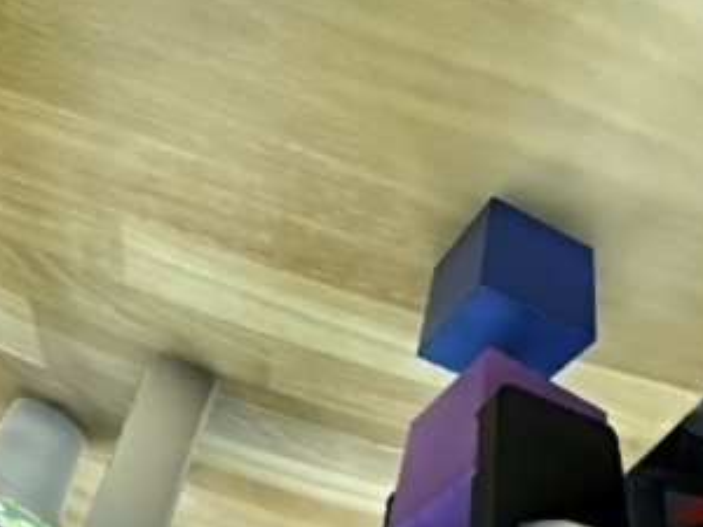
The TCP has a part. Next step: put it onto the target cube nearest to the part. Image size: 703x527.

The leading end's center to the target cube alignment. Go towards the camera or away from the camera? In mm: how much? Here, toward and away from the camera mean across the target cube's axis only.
towards, 1 mm

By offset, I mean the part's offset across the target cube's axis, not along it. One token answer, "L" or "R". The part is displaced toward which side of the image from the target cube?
R

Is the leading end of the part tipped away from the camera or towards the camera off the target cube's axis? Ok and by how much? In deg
away, 8°

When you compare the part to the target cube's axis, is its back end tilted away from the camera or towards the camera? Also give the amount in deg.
towards, 8°
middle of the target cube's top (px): (504, 350)
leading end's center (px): (507, 418)
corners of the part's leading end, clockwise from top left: (409, 422), (489, 344), (608, 411), (521, 478)
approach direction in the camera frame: [0.07, -0.64, 0.77]
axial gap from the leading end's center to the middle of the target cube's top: 15 mm
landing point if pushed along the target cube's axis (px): (512, 353)
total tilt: 8°
